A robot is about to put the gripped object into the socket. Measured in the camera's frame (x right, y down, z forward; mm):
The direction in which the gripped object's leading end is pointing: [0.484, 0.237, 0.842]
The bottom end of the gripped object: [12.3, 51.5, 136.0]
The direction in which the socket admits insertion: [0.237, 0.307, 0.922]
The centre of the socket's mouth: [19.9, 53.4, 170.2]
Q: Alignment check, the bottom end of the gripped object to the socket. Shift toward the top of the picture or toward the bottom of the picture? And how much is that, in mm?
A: 9.0 mm up
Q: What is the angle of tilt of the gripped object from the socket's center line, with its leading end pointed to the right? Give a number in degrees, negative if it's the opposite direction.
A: 15
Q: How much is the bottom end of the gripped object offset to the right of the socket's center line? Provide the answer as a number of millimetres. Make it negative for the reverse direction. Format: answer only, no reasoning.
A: 0.5
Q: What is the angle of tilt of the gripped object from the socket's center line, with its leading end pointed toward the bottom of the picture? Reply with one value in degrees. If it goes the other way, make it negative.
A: -2
